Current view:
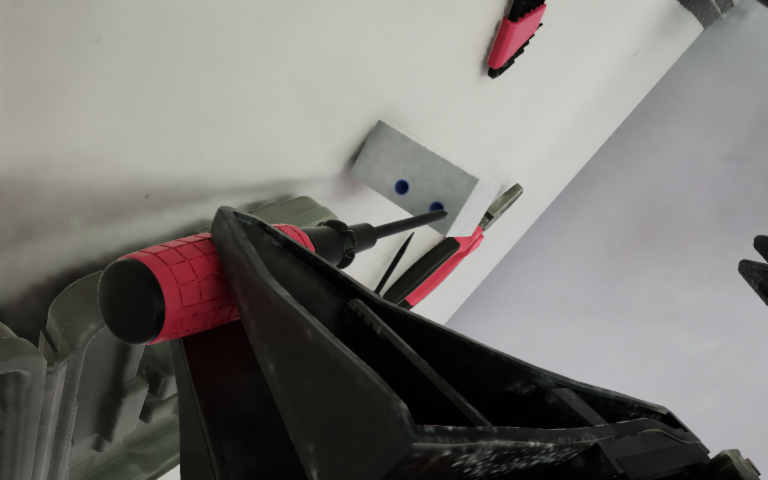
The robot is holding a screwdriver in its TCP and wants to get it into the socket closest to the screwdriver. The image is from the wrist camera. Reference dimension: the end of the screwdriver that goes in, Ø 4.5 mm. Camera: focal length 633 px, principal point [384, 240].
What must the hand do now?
Tilt the screwdriver's back end 8 degrees toward the top of the picture and 6 degrees toward the viewer, pivoting on its leading end. Move the screwdriver 0.0013 m toward the top of the picture and 0.0058 m away from the viewer. Then push it straight in.
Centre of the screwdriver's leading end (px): [446, 213]
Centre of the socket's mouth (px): [436, 209]
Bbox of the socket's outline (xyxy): [430, 202, 443, 216]
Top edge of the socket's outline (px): [437, 202]
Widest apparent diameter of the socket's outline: 14 px
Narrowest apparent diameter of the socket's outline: 13 px
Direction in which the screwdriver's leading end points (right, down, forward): [0.49, -0.15, 0.86]
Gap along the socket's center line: 0.0042 m
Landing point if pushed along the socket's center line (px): [449, 213]
